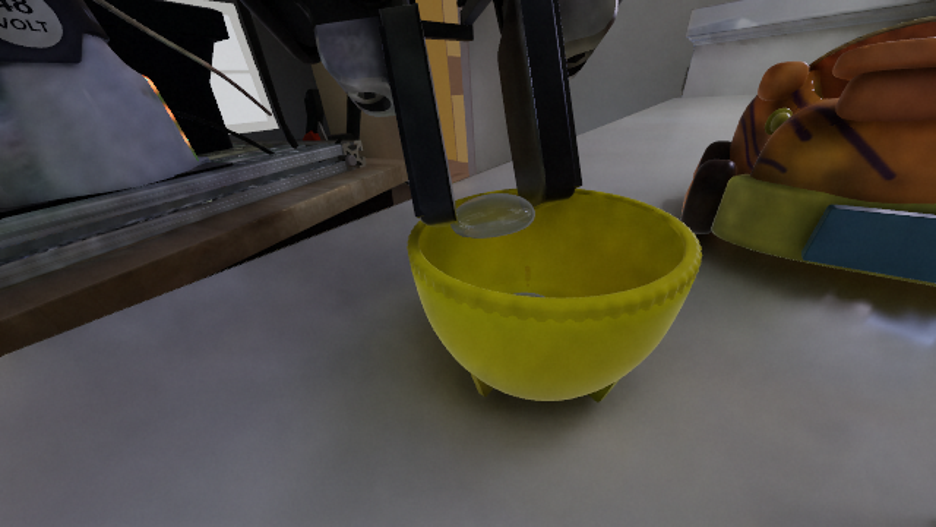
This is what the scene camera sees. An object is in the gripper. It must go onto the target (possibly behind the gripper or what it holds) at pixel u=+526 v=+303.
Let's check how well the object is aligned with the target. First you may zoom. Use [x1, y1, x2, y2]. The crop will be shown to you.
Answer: [390, 180, 590, 380]
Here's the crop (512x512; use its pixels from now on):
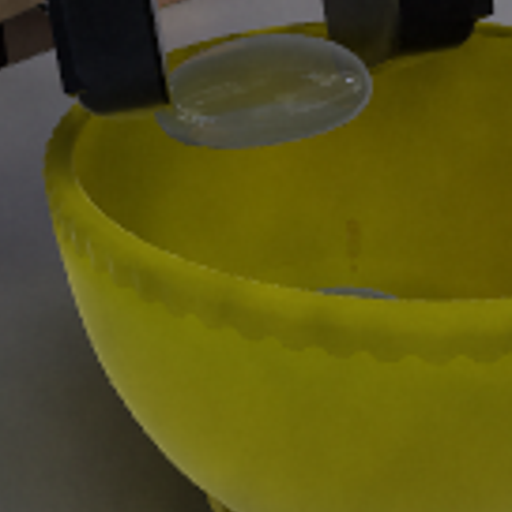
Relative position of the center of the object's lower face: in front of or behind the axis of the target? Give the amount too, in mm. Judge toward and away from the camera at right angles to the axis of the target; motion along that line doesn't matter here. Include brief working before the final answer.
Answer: Lower end at (263, 124), target at (351, 314)
Gap along the axis ≈ 24.0 mm
Pushed straight on, it lands at (270, 336)
Its miss has a component of 23.5 px toward the viewer
Scale that way ≈ 5.98 px/mm
Offset = 23.5 / 5.98 = 3.9 mm
Answer: In front, 3.9 mm
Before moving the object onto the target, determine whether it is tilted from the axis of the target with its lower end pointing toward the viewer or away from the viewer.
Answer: Toward
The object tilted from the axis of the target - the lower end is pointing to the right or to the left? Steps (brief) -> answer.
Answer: Lower end at (263, 124)
10 mm back along its center line: (248, 9)
If it were straight, that would be at (259, 11)
The difference has a component of 12.5 px to the left
At about 12.15 px/mm, that's 12.5 / 12.15 = 1.0 mm
Its back end leans asin(1.0 / 10) = 6° that way, so its lower end points to the right
Answer: Right
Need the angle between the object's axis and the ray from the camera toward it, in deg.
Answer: 77 degrees
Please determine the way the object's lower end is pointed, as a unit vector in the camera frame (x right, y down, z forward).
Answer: [0.15, 0.93, 0.33]
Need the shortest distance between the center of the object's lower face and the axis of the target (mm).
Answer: 9.2 mm
